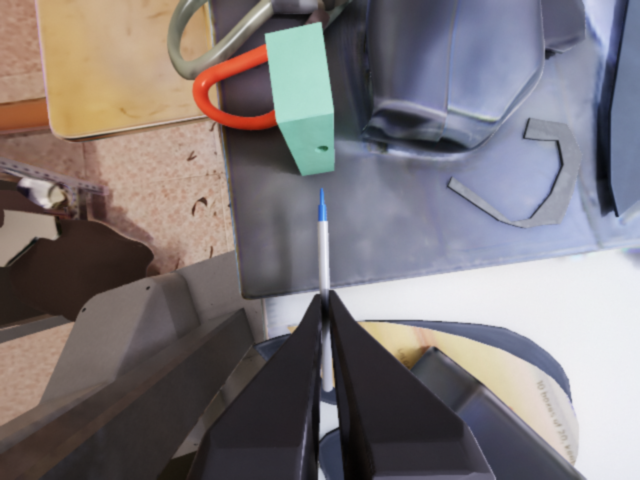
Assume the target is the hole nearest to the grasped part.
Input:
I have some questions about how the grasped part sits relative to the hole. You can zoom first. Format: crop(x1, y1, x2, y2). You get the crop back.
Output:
crop(250, 130, 370, 250)
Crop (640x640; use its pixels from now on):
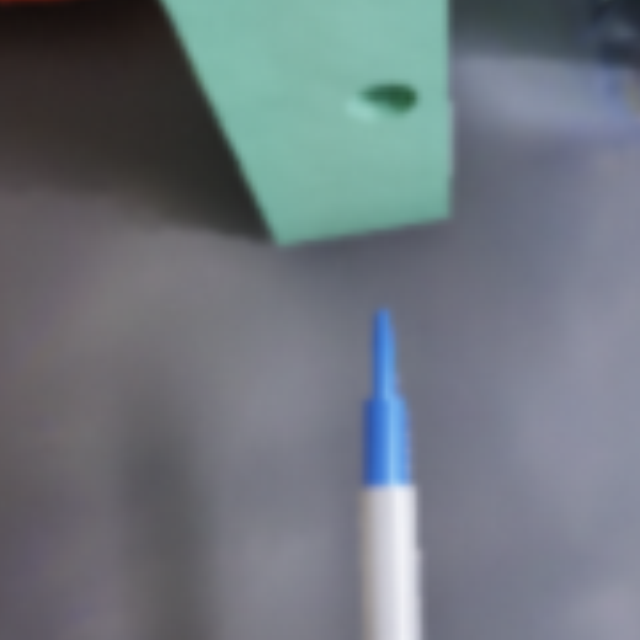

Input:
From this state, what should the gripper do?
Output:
Swing the grasped part's back end 6 degrees right and 4 degrees to the near side, pivoting on its leading end. Move the grasped part 3.0 mm right. Then guide it straight in.

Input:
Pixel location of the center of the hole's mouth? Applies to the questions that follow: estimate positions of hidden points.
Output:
[382, 103]

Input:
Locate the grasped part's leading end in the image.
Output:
[381, 311]

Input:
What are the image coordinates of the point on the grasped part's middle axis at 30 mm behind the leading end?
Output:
[390, 605]

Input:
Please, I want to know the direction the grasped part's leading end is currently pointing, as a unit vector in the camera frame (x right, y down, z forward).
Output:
[-0.03, -1.00, -0.04]

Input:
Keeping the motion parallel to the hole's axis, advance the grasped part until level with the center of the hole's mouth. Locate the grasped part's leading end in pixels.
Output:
[353, 106]

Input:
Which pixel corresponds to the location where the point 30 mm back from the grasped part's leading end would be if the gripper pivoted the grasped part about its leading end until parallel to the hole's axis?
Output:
[422, 603]
